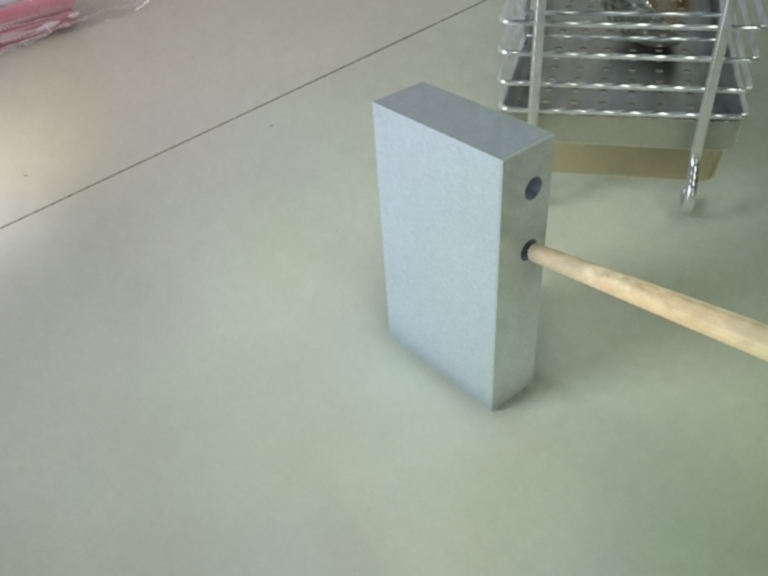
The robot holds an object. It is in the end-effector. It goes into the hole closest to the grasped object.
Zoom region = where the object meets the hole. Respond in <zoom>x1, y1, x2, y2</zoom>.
<zoom>460, 180, 630, 350</zoom>
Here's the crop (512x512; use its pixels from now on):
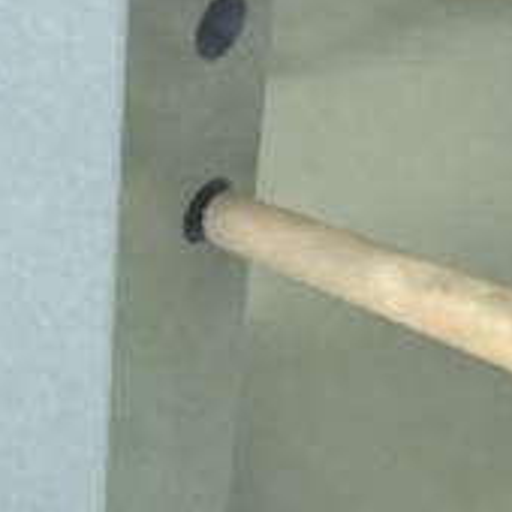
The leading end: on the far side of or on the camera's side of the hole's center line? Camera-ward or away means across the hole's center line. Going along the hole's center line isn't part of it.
Camera's side
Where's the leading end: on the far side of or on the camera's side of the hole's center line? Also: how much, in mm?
Camera's side, 2.2 mm
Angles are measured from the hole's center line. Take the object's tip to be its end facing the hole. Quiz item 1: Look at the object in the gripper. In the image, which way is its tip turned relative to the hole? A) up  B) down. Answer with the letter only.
B
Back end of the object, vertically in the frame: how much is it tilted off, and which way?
6°, up
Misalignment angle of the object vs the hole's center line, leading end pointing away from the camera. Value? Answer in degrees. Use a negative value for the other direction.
9
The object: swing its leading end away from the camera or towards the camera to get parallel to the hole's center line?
Towards
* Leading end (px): (221, 216)
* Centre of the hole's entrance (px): (207, 211)
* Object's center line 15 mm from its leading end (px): (377, 276)
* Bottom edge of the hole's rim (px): (189, 243)
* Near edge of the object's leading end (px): (205, 207)
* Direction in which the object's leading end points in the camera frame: [-0.58, -0.32, 0.75]
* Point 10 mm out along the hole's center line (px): (309, 266)
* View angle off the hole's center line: 59 deg
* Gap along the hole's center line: 2.6 mm
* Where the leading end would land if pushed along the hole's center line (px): (195, 201)
